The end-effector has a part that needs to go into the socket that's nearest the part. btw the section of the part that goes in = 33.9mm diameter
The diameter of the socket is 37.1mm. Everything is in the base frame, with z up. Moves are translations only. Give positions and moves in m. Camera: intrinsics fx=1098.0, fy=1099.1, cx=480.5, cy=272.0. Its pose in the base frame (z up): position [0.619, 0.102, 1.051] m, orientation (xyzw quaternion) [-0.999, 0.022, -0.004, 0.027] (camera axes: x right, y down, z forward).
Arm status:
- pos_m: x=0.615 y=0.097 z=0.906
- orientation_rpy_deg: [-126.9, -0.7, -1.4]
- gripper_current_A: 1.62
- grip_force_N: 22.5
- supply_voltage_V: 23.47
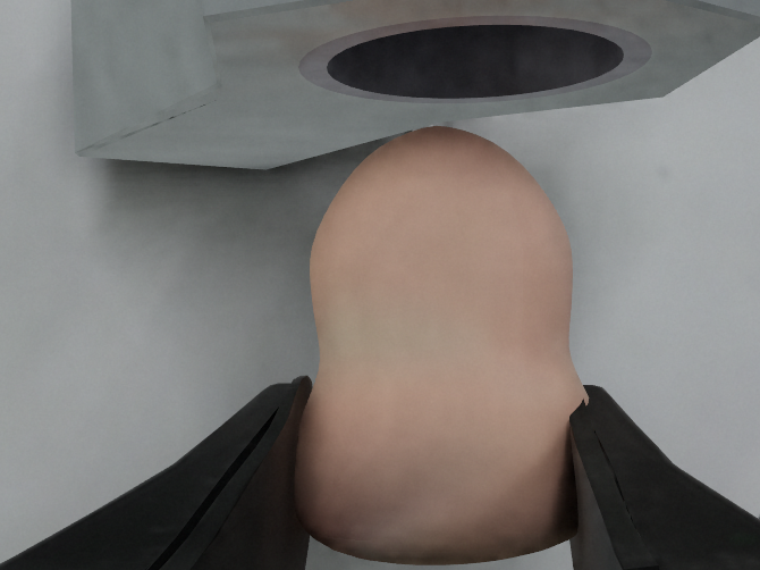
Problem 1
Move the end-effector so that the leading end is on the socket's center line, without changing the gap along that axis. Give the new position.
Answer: x=0.621 y=0.097 z=0.912
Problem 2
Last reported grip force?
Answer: 22.5 N
